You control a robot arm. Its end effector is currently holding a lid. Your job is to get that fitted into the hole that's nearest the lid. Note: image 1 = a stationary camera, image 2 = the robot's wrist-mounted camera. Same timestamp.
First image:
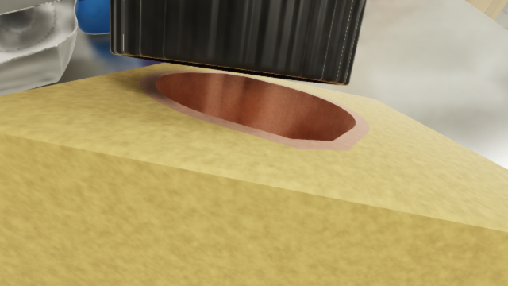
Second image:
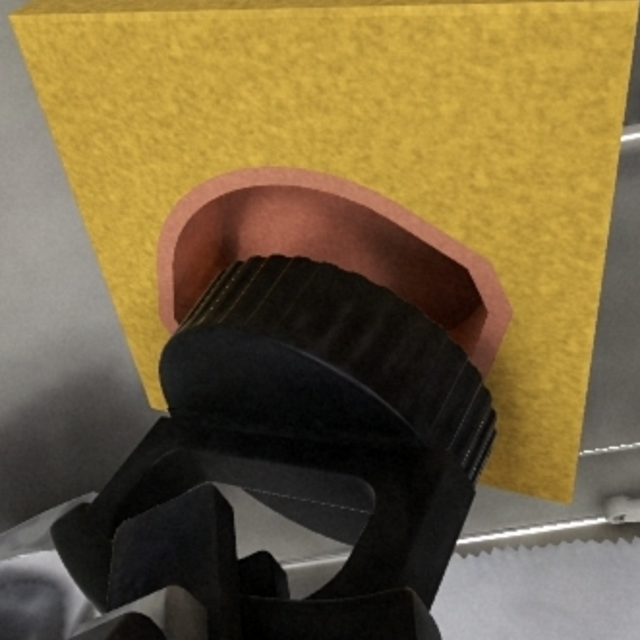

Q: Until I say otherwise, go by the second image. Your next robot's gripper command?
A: Tilt the lid's rear end 5.8° right and 6.9° closer to the camera, pivoting on its leading end. Move the lid 10.8 mm left and 4.8 mm closer to the camera. Then guide it straight in.
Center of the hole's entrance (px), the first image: (258, 95)
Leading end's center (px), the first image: (236, 71)
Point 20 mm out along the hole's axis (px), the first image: (270, 36)
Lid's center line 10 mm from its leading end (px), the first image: (239, 38)
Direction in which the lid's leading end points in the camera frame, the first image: [-0.13, 0.96, 0.27]
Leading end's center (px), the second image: (339, 374)
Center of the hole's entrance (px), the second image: (312, 316)
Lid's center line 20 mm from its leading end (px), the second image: (296, 444)
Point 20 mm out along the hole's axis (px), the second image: (279, 380)
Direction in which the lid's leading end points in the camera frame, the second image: [0.51, -0.65, 0.57]
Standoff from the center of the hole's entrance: 7.6 mm
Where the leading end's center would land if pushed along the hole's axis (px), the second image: (350, 350)
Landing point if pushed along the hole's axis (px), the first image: (232, 94)
